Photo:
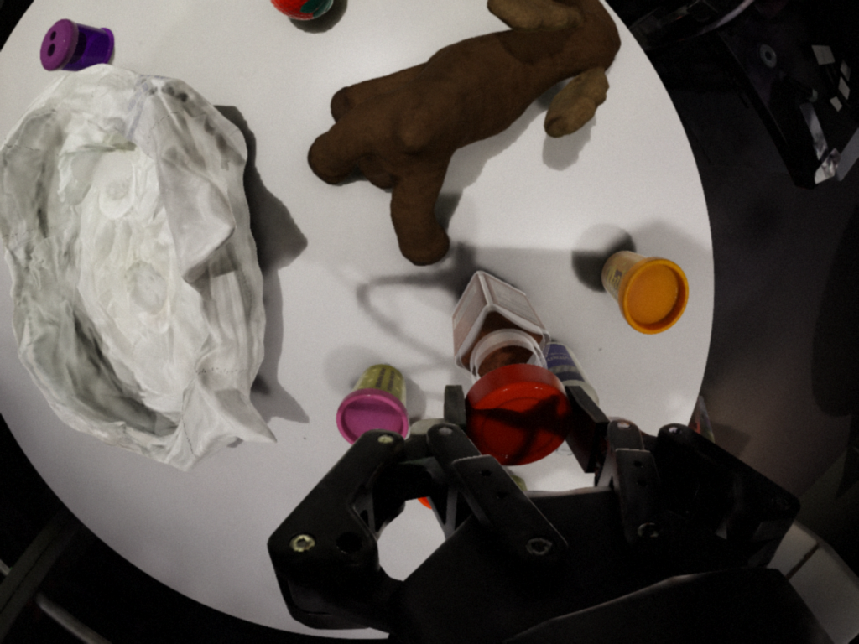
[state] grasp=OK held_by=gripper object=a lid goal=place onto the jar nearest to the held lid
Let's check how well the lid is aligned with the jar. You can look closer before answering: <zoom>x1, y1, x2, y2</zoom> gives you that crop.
<zoom>390, 260, 600, 470</zoom>
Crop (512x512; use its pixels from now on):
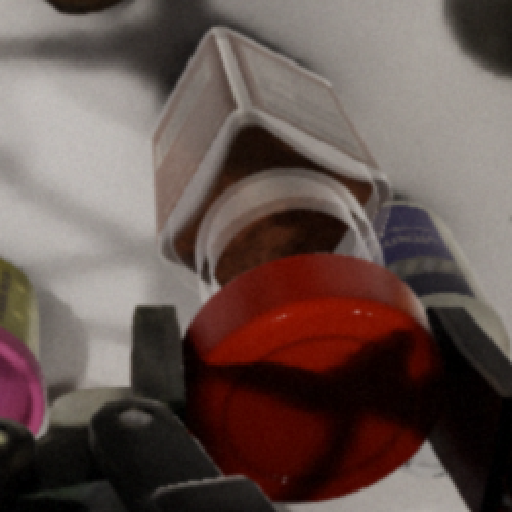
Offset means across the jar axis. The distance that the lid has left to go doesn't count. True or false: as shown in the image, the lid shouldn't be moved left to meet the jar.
True
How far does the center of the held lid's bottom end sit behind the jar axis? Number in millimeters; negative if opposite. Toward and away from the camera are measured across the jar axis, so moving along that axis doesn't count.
-3.3
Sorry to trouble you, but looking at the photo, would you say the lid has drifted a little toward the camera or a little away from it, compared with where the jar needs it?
toward
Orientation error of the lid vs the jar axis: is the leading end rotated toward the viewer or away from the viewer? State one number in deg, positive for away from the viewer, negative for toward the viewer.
-4
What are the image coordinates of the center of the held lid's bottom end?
(305, 360)
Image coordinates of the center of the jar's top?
(293, 283)
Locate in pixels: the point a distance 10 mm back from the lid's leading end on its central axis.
(314, 398)
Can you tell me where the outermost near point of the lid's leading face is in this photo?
(275, 258)
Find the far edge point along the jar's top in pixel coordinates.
(314, 358)
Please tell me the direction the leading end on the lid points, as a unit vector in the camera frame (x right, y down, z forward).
[0.02, -0.44, 0.90]
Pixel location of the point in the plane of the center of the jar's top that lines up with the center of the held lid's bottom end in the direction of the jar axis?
(281, 272)
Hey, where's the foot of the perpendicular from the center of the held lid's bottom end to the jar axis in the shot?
(318, 372)
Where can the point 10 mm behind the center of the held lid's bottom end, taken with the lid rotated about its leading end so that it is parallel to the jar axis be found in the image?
(313, 394)
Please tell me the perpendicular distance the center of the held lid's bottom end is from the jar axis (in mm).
3.7 mm
